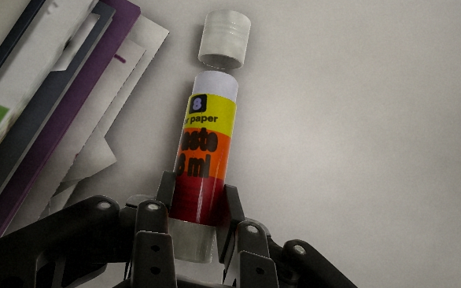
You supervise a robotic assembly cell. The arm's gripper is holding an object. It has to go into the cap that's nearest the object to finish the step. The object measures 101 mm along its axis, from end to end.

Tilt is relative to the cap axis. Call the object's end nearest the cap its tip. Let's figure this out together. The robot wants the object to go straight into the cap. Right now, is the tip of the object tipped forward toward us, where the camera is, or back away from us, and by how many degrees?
Back away from us, 8.5 degrees.
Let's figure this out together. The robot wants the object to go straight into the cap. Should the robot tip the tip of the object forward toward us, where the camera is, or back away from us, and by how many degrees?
Forward toward us, 8.5 degrees.
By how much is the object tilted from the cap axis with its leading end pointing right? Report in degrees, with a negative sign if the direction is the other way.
-0.2
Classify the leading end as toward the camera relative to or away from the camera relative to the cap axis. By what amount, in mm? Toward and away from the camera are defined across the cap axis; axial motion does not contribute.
toward, 2.4 mm
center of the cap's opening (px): x=220, y=62
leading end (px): x=217, y=78
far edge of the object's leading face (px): x=215, y=86
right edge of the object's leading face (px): x=236, y=82
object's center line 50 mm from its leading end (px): x=202, y=158
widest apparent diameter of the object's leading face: 39 px
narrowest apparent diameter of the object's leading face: 16 px
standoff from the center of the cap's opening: 11.8 mm
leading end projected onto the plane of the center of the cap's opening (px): x=220, y=60
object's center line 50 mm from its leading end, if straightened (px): x=201, y=159
